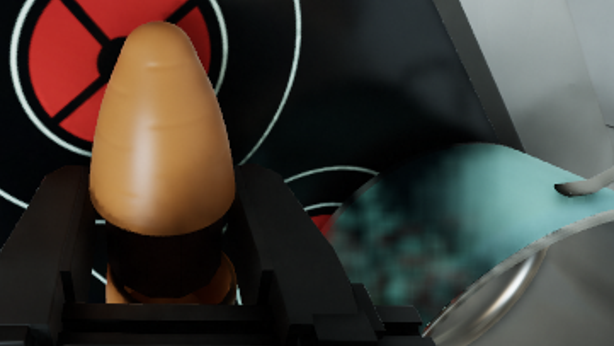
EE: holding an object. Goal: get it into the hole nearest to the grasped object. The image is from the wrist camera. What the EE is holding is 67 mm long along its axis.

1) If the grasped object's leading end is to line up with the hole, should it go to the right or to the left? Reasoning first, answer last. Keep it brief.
Leading end at (164, 253), hole at (172, 267)
Gap along the axis ≈ 4.7 mm
Pushed straight in, it lands at (162, 266)
Its miss has a component of 9.6 px to the left
Scale that way ≈ 3.5 px/mm
Offset = 9.6 / 3.5 = 2.7 mm
Answer: right
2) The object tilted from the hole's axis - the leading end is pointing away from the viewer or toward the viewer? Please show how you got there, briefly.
If it were straight, the object would be seen about 51° from end-on
It's seen about 47° from end-on
Its tail end leans 51 - 47 = 4° toward the viewer, so its leading end points away from the viewer
Answer: away
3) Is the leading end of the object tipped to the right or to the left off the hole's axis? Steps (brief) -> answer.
Leading end at (164, 253)
50 mm back along its center line: (159, 90)
If it were straight, that would be at (184, 86)
The difference has a component of 23.1 px to the left
At about 4.11 px/mm, that's 23.1 / 4.11 = 5.6 mm
Its tail end leans asin(5.6 / 50) = 6° that way, so its leading end points to the right
Answer: right
